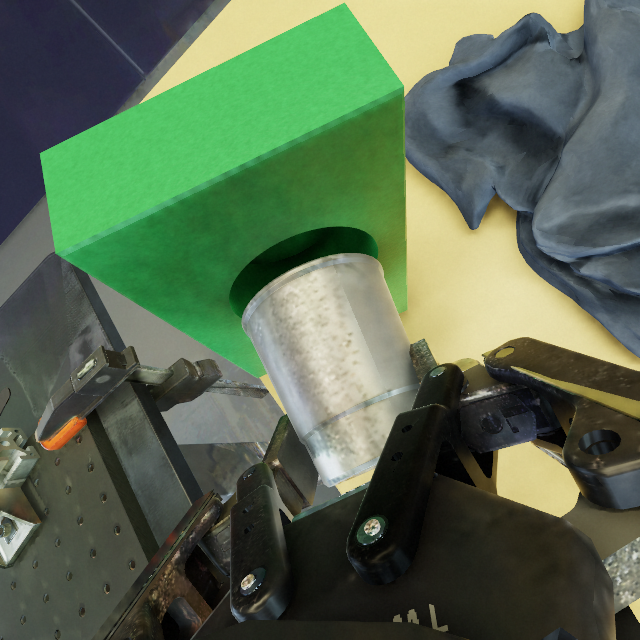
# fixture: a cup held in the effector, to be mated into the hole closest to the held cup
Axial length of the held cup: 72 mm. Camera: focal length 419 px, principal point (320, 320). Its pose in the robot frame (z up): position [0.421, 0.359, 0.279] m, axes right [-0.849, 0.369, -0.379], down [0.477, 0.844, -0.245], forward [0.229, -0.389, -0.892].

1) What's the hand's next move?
Shift the cup 4.7 mm to the near side. Then slide it straight in.
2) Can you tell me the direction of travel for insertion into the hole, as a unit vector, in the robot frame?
[0.00, -1.00, 0.00]
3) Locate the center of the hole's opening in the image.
(306, 281)
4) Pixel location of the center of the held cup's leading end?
(313, 300)
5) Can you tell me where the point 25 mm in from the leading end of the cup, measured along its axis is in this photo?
(336, 351)
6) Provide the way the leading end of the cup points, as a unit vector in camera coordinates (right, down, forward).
[-0.38, -0.85, 0.37]
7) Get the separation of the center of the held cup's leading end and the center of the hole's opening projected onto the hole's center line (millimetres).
7.2
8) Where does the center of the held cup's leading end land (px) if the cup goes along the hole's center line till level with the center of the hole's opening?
(307, 286)
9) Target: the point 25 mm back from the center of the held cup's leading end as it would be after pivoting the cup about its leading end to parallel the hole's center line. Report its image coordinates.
(336, 351)
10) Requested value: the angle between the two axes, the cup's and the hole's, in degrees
1.4
